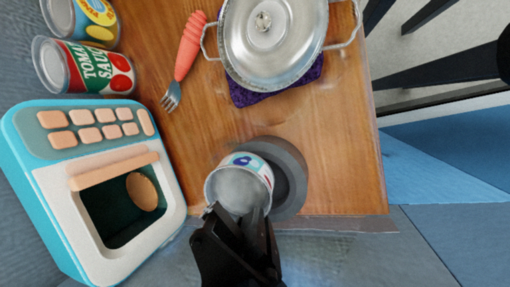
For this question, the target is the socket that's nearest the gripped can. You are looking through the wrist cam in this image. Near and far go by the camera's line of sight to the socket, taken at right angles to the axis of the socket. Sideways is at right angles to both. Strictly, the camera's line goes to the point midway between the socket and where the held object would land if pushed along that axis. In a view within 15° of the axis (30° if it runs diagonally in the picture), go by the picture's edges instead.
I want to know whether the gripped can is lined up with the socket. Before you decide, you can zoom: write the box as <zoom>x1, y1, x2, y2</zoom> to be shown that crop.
<zoom>180, 130, 320, 270</zoom>
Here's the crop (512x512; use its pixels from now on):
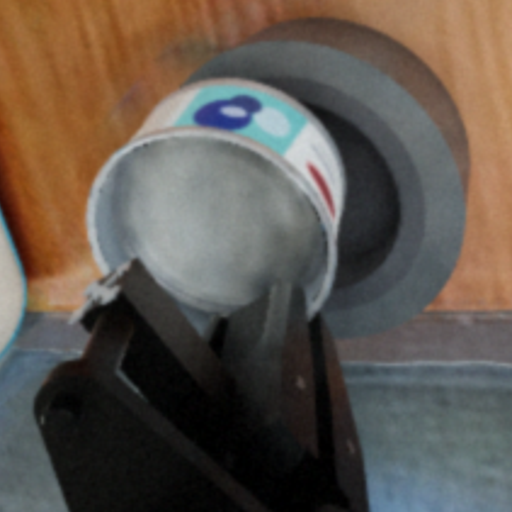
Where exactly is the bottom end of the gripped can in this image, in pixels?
(237, 177)
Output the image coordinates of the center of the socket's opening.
(294, 198)
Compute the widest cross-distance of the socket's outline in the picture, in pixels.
213 px
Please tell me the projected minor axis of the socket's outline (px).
175 px
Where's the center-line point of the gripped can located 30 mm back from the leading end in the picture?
(208, 240)
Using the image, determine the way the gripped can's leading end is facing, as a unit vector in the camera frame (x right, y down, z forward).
[0.19, -0.33, 0.92]
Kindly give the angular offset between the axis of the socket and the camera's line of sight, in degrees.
35 degrees
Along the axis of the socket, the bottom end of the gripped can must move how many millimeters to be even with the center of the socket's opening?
13.6 mm
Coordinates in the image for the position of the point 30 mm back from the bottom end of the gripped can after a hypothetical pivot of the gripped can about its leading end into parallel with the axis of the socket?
(190, 230)
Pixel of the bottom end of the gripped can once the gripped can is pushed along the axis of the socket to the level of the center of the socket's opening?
(254, 158)
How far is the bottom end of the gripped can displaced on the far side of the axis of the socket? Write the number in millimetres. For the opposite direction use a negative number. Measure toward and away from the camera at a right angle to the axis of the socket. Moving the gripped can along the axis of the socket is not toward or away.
-2.5
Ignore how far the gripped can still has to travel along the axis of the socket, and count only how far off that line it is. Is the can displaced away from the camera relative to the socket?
No
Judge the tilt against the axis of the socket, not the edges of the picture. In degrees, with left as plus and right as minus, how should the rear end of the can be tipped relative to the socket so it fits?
+10°
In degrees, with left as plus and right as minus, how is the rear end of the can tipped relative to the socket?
-10°
